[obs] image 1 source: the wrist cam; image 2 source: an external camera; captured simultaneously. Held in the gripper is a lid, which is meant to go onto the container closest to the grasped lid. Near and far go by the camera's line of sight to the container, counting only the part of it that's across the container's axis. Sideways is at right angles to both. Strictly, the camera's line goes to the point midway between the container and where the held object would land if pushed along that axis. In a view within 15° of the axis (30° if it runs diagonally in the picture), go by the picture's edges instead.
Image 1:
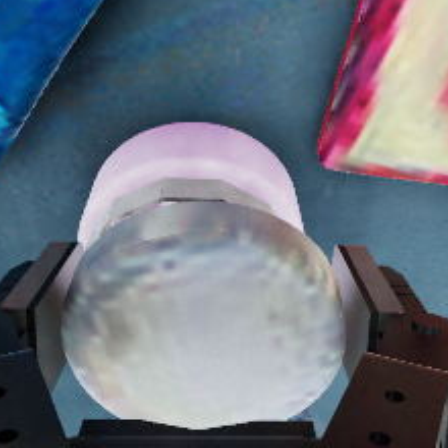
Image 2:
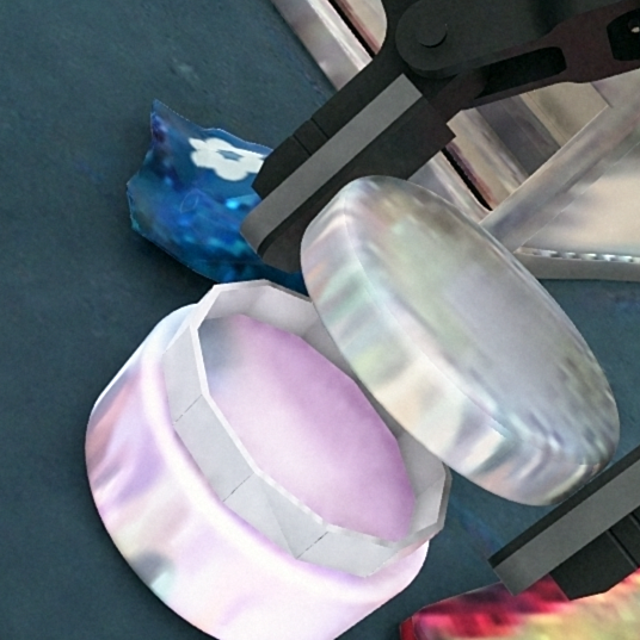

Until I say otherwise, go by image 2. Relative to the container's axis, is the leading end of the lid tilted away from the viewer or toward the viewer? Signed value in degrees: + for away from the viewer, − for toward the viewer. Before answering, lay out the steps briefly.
Leading end at [443, 349]
10 mm back along its center line: [487, 309]
If it were straight, that would be at [486, 310]
The difference has a component of 1.1 px away from the viewer
At about 2.51 px/mm, that's 1.1 / 2.51 = 0.4 mm
Its rear end leans asin(0.4 / 10) = 2° that way, so its leading end points toward the viewer
Answer: -2
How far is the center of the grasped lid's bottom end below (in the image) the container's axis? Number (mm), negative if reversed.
6.3
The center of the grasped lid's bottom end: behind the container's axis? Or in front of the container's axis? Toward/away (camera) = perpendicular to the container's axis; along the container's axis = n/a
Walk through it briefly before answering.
Image 2: leading end at [443, 349], container at [327, 404]
Image 1: leading end at [205, 312], container at [189, 281]
Let g be the gap along the axis, d the offset away from image 2's camera, and s the offset downward in image 2
s ≈ 6.3 mm
In image 2 it looks 19.7 mm out along the axis: 0.85 g + 0.52 d - 0.01 s = 19.7
In image 1 it looks 6.5 mm out along the axis: 0.69 g - 0.69 d - 0.2 s = 6.5
Solving: g = 18.7 mm, d = 7.4 mm
Answer: Behind
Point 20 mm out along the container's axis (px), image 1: [185, 344]
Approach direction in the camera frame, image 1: [-0.02, -0.54, 0.84]
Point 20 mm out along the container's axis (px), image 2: [406, 329]
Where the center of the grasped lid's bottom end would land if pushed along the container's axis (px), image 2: [370, 416]
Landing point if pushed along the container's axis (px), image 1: [207, 255]
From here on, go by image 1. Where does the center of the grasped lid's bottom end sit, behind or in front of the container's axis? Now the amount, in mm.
8.8 mm in front
